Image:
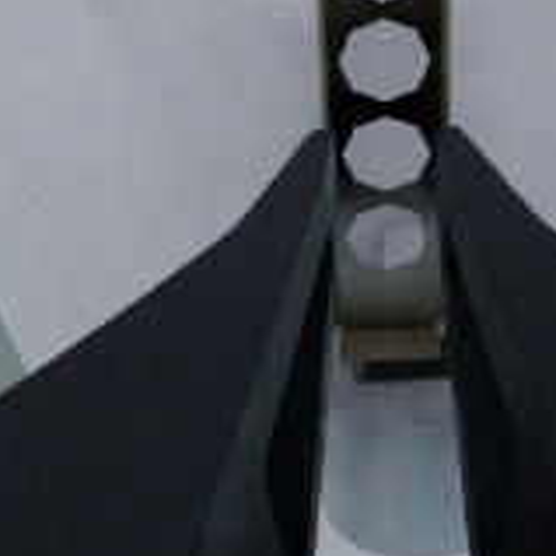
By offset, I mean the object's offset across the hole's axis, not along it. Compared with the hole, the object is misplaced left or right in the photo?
Left
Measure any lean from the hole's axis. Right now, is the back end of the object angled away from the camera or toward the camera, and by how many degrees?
Toward the camera, 7 degrees
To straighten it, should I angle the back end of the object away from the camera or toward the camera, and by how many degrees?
Away from the camera, 7 degrees
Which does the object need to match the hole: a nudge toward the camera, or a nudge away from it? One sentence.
It needs a nudge away from the camera.
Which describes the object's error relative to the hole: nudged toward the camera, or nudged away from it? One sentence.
It's nudged toward the camera.
